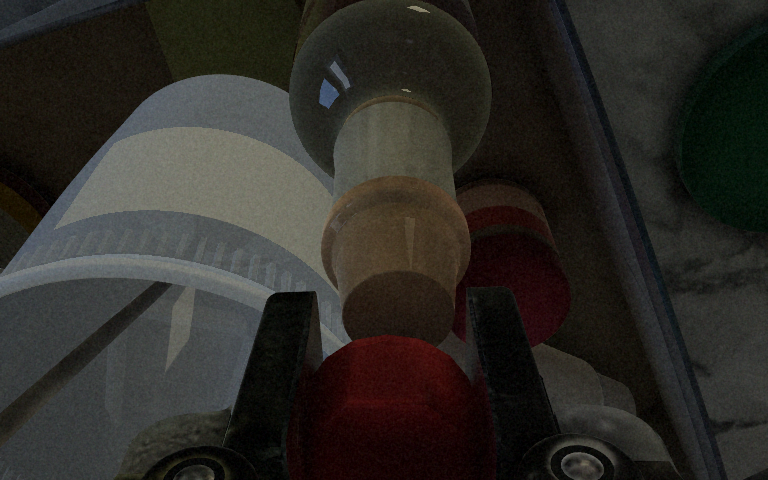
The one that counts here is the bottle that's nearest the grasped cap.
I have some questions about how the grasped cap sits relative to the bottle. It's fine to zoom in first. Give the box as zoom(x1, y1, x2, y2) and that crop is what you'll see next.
zoom(230, 100, 610, 480)
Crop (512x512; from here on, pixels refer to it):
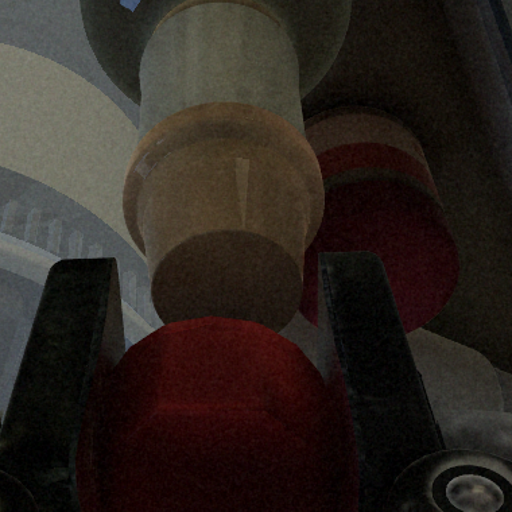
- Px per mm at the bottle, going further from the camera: 6.9
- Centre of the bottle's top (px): (226, 292)
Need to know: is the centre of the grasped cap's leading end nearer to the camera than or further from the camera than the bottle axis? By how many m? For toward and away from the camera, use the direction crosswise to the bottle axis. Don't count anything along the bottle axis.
Further, 0.003 m
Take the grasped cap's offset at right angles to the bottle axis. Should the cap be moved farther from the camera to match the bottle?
No
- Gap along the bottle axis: 0.017 m
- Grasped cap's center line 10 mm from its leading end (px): (216, 477)
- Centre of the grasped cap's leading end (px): (215, 415)
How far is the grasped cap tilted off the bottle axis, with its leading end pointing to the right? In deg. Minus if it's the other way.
1
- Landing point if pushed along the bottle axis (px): (213, 310)
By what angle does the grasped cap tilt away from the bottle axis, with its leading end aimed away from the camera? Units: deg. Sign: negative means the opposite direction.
8
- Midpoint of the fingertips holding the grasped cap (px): (215, 328)
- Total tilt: 8°
